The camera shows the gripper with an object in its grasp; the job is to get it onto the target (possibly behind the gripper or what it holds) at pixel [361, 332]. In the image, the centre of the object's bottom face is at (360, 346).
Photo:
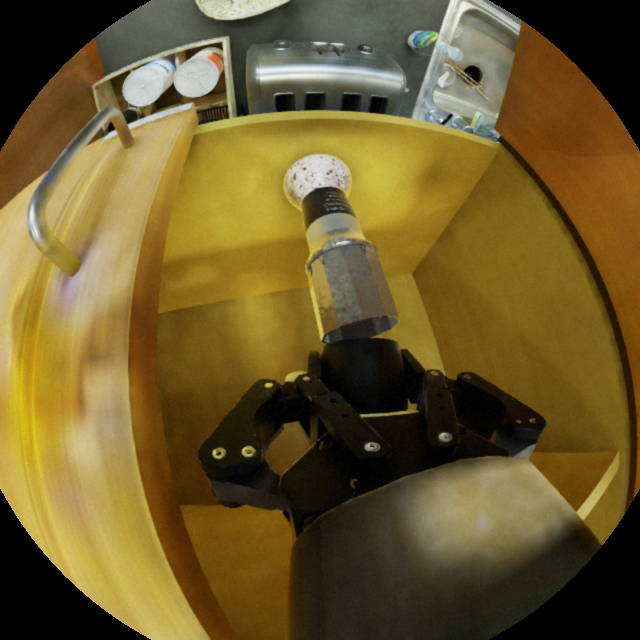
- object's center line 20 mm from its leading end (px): (361, 376)
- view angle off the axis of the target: 76°
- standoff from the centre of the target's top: 6 mm
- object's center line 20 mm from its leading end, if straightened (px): (367, 375)
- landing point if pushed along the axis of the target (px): (358, 338)

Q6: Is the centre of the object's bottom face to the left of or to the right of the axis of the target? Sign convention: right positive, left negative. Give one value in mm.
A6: -3

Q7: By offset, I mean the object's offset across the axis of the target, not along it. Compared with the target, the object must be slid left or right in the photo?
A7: Right

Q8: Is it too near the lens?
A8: No

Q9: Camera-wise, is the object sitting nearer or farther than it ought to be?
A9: farther

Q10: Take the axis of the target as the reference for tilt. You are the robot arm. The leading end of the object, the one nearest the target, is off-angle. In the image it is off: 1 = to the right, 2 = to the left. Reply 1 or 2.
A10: 1

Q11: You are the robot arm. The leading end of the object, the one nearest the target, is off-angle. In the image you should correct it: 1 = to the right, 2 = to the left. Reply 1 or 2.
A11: 2
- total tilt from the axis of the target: 11°
